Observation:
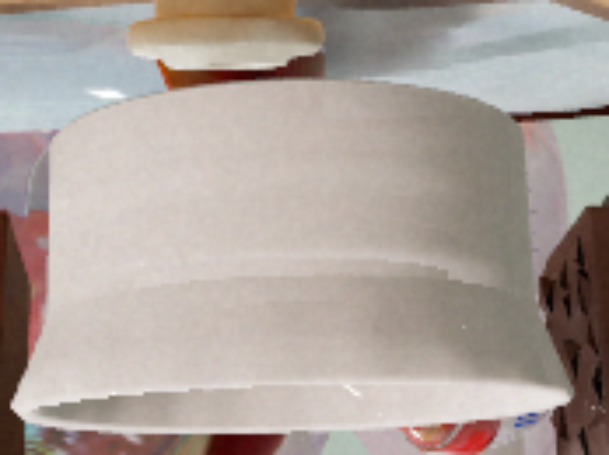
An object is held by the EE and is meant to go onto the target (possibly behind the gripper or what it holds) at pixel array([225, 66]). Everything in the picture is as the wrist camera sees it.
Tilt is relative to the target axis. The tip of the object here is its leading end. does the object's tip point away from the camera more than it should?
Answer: yes
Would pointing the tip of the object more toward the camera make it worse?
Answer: No
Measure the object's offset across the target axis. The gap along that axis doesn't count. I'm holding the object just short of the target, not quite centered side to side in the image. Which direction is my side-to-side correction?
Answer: Leftward.
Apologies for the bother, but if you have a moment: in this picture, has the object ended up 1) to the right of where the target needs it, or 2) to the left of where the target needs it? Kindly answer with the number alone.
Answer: 1
